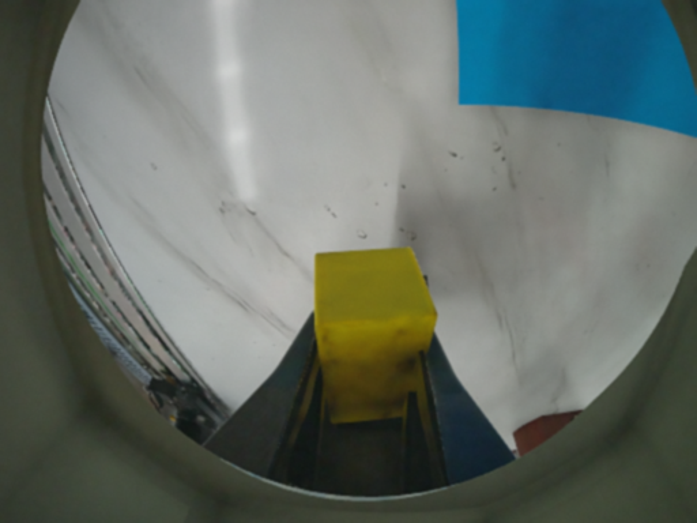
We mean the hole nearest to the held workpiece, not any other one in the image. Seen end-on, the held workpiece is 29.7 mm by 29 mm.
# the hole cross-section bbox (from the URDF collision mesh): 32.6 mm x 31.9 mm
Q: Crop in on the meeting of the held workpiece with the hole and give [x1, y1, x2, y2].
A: [260, 250, 520, 510]
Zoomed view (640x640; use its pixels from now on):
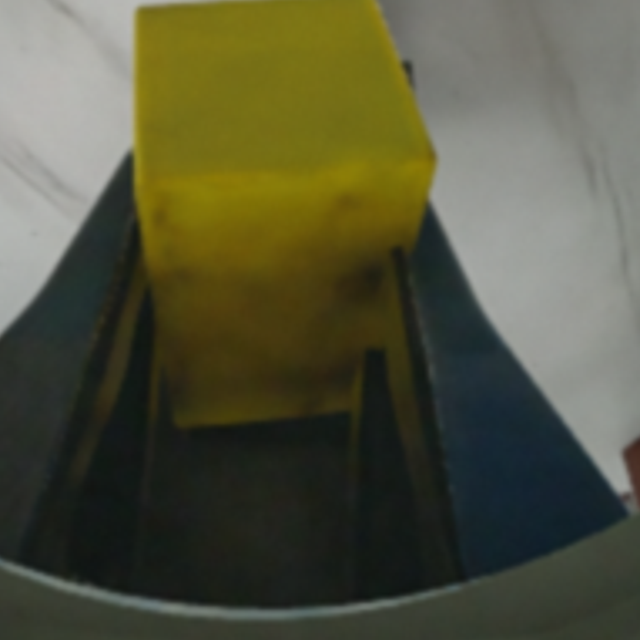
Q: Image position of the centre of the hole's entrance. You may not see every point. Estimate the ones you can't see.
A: (285,355)
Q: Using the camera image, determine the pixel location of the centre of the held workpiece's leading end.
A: (260,341)
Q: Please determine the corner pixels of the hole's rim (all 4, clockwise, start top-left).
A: (197,269), (377,275), (383,445), (181,439)
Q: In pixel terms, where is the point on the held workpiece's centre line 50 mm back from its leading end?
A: (269,124)
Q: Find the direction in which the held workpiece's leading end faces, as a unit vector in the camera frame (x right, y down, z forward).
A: [0.02, 0.79, 0.61]
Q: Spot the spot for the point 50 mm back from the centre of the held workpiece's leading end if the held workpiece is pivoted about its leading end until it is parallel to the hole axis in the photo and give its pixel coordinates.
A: (272,168)
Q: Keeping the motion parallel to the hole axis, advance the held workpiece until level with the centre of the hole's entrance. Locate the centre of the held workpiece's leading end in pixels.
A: (259,355)
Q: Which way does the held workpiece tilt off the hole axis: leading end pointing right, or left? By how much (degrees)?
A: right, 1°
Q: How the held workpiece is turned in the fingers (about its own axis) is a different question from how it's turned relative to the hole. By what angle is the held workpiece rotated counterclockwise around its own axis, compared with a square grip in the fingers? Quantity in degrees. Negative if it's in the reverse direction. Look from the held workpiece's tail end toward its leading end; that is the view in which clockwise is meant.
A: 9
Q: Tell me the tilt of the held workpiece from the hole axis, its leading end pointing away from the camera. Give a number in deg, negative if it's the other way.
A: -7
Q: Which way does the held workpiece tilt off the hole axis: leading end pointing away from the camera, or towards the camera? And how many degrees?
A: towards, 7°
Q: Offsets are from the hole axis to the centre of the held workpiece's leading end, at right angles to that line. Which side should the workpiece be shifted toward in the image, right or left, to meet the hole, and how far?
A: Right, 4.4 mm
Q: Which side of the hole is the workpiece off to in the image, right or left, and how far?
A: Left, 4.4 mm
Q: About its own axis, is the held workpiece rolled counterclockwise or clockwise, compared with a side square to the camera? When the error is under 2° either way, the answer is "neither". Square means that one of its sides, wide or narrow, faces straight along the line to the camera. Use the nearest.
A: counterclockwise
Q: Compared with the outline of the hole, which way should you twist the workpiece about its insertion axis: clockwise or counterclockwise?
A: Twist it clockwise.
